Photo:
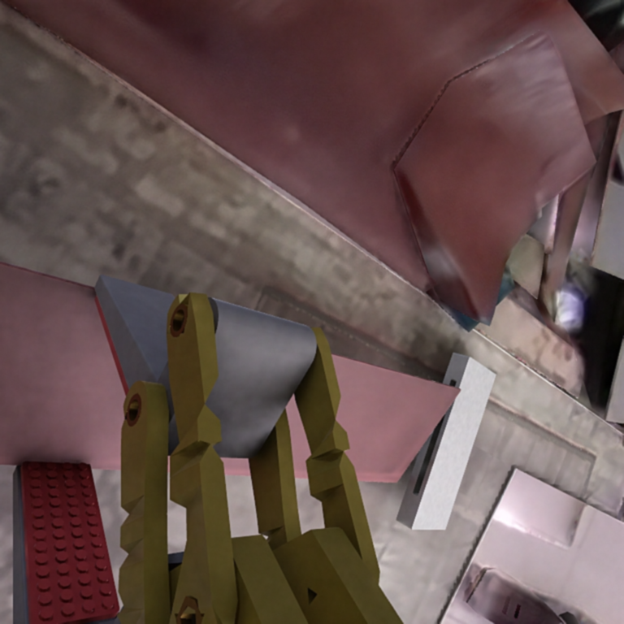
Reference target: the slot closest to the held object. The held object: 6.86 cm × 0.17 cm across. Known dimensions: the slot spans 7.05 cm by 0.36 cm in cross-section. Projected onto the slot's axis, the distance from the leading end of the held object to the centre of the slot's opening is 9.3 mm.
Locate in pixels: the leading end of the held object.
(427, 436)
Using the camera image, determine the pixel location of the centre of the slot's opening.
(434, 436)
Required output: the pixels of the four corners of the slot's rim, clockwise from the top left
(451, 378), (456, 380), (417, 496), (412, 493)
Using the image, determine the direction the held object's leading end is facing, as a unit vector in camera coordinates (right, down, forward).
[0.74, 0.25, 0.62]
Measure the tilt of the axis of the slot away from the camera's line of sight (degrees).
26
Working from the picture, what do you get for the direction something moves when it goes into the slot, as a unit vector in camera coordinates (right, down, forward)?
[0.63, 0.33, 0.70]
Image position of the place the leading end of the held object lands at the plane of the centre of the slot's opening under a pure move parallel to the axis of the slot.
(434, 439)
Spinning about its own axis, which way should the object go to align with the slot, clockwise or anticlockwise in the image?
It should go anticlockwise.
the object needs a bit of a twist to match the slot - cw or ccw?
ccw
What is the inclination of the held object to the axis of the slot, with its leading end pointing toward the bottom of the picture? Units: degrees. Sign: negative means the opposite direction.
-5
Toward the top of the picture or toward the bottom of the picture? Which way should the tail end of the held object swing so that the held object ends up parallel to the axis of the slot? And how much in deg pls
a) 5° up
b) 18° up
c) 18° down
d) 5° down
a
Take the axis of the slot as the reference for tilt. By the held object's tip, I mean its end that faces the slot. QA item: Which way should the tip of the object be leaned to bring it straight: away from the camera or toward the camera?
The tip should be leaned 8° away from the camera.
